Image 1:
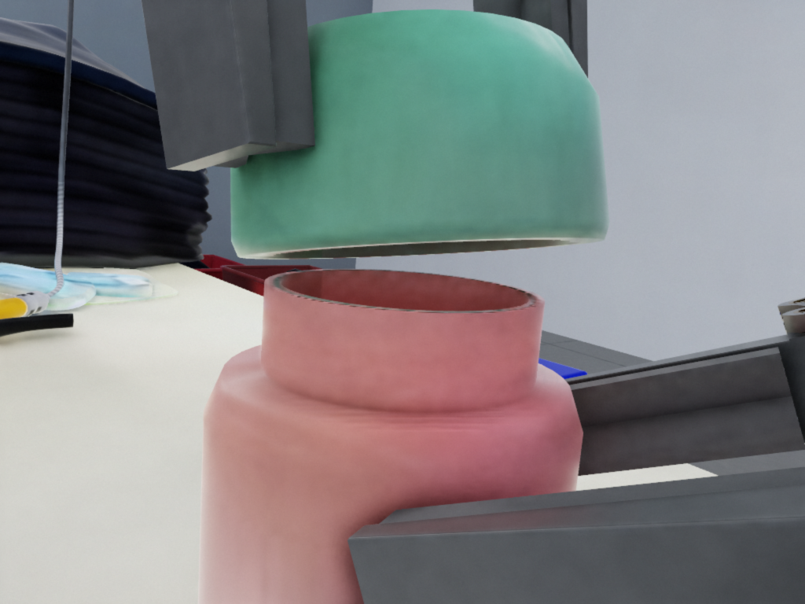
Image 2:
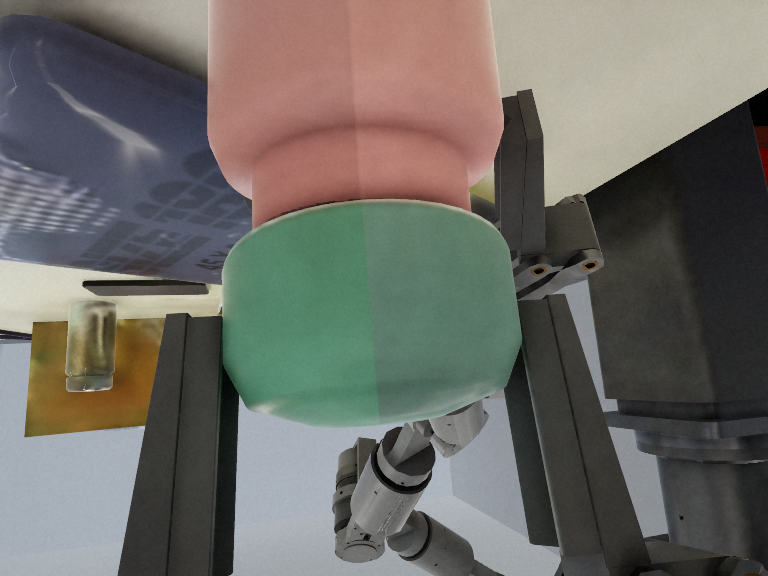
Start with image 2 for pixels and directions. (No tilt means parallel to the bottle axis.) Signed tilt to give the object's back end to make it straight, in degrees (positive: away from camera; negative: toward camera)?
+10°

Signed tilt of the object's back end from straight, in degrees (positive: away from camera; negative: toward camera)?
-10°

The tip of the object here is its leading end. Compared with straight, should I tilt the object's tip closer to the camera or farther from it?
Closer to the camera.

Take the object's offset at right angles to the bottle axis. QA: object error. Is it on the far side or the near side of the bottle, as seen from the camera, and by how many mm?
Far side, 2.9 mm
